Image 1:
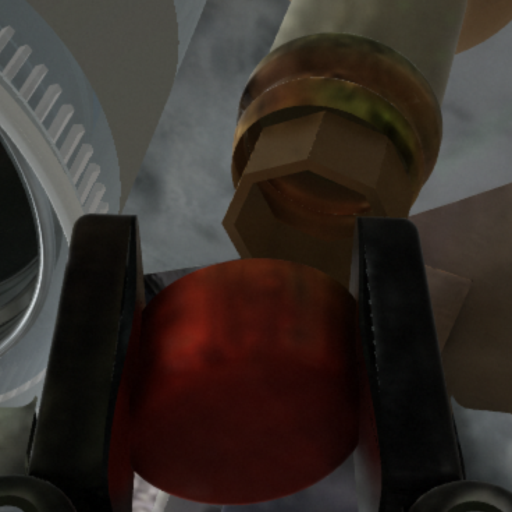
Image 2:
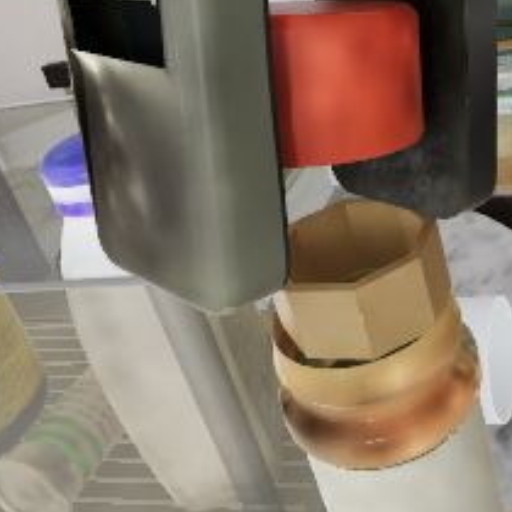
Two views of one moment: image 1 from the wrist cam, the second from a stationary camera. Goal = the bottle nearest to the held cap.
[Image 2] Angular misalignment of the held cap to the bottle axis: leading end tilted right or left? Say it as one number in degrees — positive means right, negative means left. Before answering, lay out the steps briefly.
Leading end at (307, 136)
10 mm back along its center line: (302, 38)
If it were straight, that would be at (280, 44)
The difference has a component of 22.9 px right
At about 10.22 px/mm, that's 22.9 / 10.22 = 2.2 mm
Its back end leans asin(2.2 / 10) = 13° that way, so its leading end points left
So: -13
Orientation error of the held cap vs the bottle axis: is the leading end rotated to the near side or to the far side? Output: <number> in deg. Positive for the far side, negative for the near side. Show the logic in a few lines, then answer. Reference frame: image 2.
If it were straight, the held cap would be seen about 68° from end-on
It's seen about 77° from end-on
Its back end leans 77 - 68 = 9° to the far side, so its leading end points to the near side
So: -9
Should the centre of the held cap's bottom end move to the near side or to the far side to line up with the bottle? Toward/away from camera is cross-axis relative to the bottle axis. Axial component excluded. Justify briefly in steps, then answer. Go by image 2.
Image 2: leading end at (307, 136), bottle at (348, 239)
Image 1: leading end at (246, 341), bottle at (310, 233)
Let g be the gap along the axis, d the offset away from image 2's camera, and s the offset to the right in image 2
s ≈ -1.1 mm
In image 2 it looks 11.4 mm out along the axis: 0.87 g + 0.5 d = 11.4
In image 1 it looks 13.3 mm out along the axis: 0.65 g - 0.69 d + 0.3 s = 13.3
Solving: g = 15.9 mm, d = -4.8 mm
So: far side
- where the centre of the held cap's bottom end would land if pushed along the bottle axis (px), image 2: (345, 262)
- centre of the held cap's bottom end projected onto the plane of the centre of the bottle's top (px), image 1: (279, 249)
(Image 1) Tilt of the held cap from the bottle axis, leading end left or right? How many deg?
left, 15°
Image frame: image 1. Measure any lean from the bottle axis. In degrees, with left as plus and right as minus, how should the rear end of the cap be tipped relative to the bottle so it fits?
+15°
